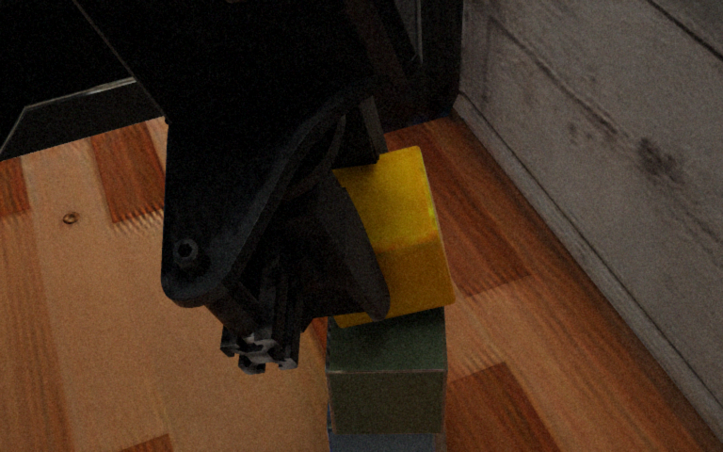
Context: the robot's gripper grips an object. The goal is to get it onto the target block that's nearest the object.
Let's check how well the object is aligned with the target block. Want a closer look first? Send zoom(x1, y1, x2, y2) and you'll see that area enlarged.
zoom(200, 70, 550, 420)
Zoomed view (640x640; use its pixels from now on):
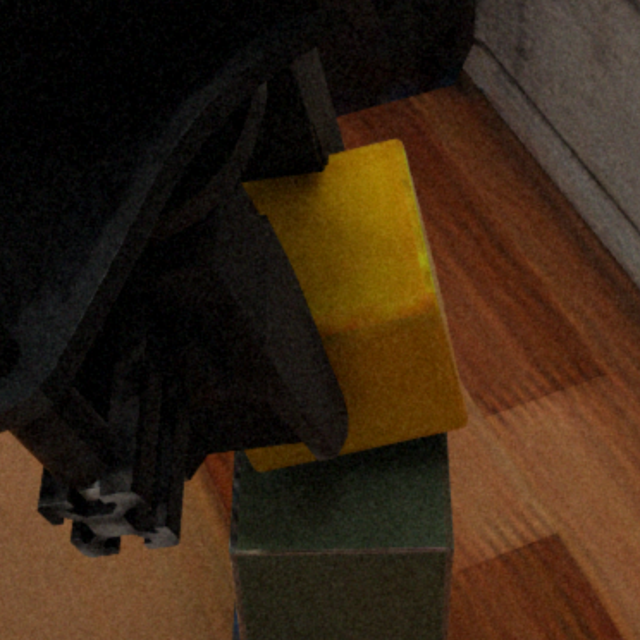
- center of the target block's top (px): [340, 459]
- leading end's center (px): [348, 368]
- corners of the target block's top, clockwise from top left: [237, 375], [444, 372], [456, 552], [226, 554]
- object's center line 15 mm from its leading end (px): [326, 307]
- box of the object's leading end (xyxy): [237, 264, 471, 479]
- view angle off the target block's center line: 36.7°
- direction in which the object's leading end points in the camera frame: [0.22, 0.57, 0.79]
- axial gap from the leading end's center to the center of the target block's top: 5.9 mm
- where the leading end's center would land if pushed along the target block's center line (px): [349, 395]

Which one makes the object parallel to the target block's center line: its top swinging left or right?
right

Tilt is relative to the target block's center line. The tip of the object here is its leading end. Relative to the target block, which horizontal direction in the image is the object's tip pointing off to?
Right

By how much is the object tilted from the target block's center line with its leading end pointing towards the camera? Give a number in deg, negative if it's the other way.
-7.1

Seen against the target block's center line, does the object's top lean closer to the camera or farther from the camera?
closer

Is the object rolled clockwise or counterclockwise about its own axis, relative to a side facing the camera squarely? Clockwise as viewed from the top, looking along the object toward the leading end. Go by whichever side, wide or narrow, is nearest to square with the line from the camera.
clockwise

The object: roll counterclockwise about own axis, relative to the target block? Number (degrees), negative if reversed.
6.9

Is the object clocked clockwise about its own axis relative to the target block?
no

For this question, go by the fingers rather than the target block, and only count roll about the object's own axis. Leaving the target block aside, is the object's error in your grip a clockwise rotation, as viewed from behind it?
No

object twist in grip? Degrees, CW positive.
-8.3°

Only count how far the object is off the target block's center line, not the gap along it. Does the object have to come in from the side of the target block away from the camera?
Yes

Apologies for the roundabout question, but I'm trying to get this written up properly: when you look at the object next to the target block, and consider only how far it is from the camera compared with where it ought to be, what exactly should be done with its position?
Move it closer to the camera
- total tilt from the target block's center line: 12.6°
